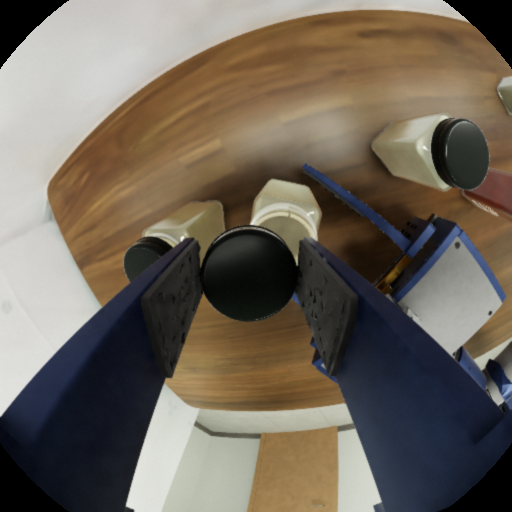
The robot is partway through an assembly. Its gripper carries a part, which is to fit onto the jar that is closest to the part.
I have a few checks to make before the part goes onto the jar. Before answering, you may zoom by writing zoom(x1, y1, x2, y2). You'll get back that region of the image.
zoom(150, 170, 360, 380)
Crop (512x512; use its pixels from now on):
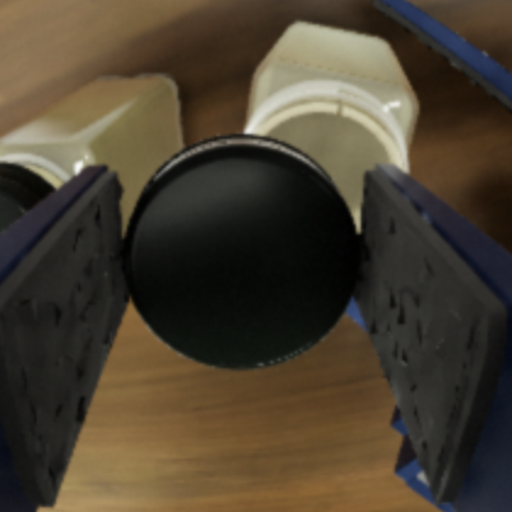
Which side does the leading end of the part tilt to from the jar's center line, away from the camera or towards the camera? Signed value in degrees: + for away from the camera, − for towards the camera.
+16
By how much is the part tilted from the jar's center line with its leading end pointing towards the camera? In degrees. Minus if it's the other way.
-16
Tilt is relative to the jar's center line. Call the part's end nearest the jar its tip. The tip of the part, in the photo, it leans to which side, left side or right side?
left
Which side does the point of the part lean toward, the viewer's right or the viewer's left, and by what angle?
The viewer's left, 8°
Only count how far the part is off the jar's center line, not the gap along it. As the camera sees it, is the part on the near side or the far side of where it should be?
the far side
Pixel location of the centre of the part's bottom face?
(240, 244)
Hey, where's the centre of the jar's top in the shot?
(320, 185)
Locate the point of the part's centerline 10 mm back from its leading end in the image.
(241, 262)
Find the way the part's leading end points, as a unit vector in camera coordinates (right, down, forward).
[-0.05, -0.23, 0.97]
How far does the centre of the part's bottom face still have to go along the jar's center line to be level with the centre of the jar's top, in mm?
17.4 mm
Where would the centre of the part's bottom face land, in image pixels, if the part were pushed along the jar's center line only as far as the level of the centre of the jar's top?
(255, 203)
